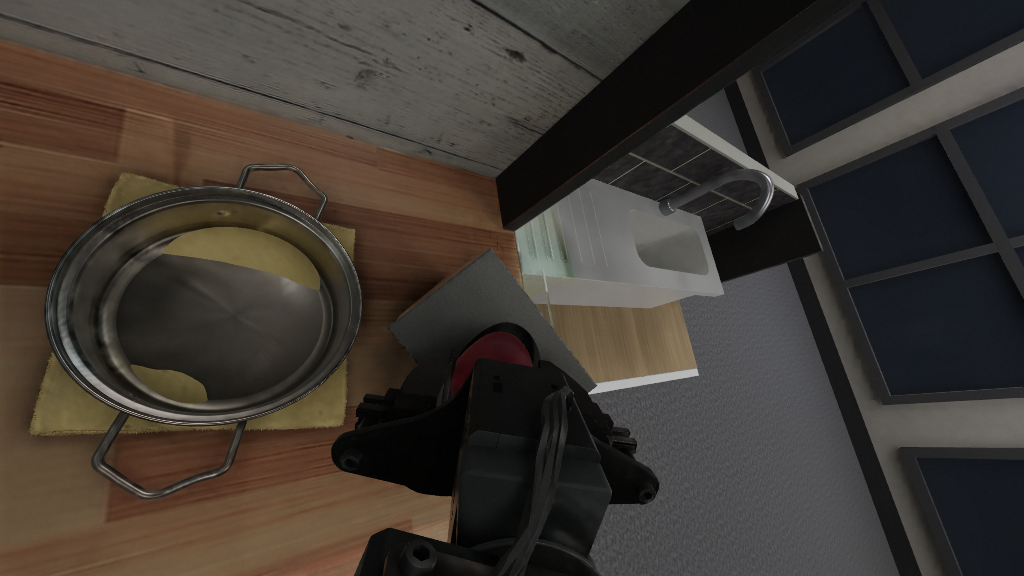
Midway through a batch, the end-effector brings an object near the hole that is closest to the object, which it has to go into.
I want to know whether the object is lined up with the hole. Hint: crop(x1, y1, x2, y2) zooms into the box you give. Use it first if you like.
crop(430, 270, 620, 460)
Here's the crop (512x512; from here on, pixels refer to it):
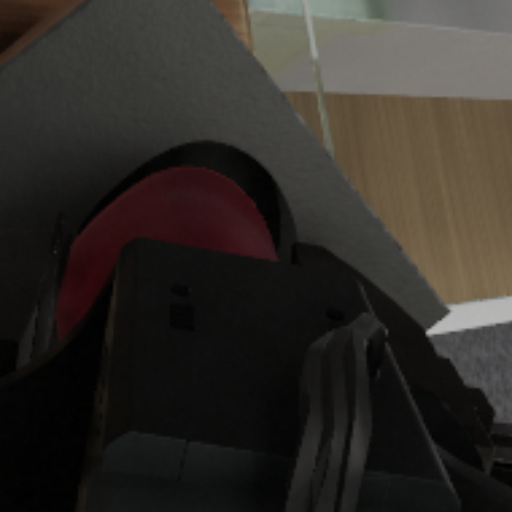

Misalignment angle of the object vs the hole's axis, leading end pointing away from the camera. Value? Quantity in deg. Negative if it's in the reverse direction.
1

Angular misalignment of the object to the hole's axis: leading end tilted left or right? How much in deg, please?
0 degrees

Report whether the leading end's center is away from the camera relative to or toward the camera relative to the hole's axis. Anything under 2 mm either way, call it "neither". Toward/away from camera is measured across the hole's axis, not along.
Away
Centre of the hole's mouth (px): (191, 259)
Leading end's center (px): (174, 279)
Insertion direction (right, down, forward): [-0.09, -0.11, 0.99]
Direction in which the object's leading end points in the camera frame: [-0.08, -0.09, 0.99]
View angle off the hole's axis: 18 degrees
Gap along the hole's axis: 2.2 mm
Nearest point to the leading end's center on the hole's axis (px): (191, 263)
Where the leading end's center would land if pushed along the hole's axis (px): (174, 275)
